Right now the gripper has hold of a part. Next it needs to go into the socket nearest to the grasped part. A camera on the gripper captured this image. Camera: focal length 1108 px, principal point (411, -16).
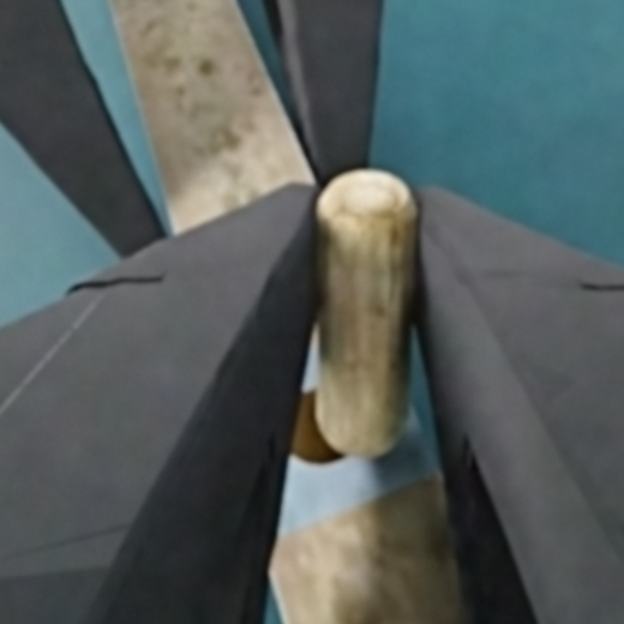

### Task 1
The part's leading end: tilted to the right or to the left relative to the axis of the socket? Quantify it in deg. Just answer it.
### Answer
8° left
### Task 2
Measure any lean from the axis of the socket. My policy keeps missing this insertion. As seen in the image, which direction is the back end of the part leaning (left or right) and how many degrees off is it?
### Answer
Right, 8 degrees
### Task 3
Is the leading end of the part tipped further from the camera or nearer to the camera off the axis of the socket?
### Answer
Nearer
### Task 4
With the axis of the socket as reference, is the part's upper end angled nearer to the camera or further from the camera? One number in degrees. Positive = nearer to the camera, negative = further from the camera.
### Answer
-12
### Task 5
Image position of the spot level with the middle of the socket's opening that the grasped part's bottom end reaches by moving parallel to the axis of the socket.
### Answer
(366, 448)
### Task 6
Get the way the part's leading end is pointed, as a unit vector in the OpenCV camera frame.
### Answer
[-0.03, 0.92, 0.40]
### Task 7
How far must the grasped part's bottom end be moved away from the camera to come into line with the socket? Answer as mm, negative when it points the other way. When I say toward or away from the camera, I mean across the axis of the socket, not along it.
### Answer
+3.3
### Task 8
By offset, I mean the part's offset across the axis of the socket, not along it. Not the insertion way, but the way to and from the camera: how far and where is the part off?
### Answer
3.3 mm too close to the camera
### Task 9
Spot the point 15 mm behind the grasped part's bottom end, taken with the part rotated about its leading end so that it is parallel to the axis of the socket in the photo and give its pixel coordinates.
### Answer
(345, 324)
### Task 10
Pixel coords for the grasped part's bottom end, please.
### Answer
(363, 430)
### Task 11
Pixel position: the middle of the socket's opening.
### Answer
(324, 424)
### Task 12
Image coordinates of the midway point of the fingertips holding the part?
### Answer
(366, 211)
